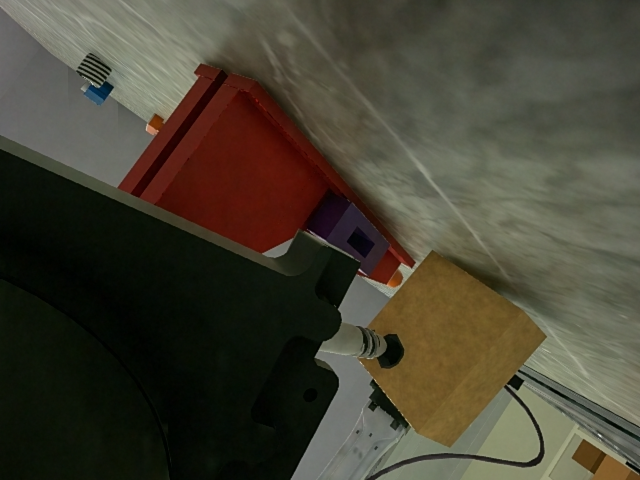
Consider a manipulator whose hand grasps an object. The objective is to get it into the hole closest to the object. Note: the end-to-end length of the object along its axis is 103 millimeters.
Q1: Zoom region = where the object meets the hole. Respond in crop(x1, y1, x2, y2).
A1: crop(300, 280, 420, 400)
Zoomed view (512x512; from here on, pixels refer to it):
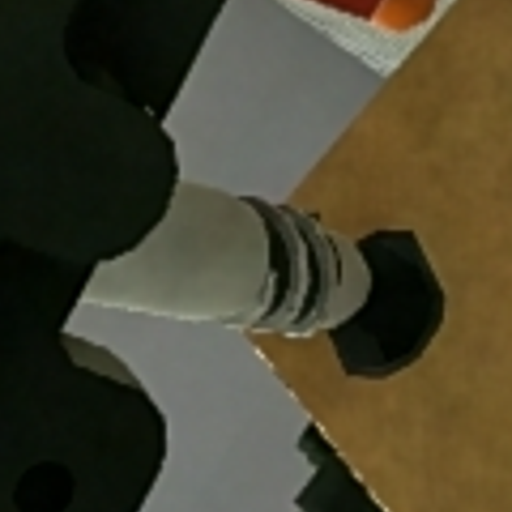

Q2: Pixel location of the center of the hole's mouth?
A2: (380, 302)

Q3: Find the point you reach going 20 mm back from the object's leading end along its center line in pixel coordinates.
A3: (233, 259)

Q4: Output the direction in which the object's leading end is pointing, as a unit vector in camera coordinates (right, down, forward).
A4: [0.73, 0.29, 0.62]

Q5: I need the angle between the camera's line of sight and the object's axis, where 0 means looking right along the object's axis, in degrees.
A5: 40

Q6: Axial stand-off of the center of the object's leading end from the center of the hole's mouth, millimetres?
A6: 6.5 mm

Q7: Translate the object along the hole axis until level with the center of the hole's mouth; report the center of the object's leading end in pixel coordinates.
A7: (378, 302)

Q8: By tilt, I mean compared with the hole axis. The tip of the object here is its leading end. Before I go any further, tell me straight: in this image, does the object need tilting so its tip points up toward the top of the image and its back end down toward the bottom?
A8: No

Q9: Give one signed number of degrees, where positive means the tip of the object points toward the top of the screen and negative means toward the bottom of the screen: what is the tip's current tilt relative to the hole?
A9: 13
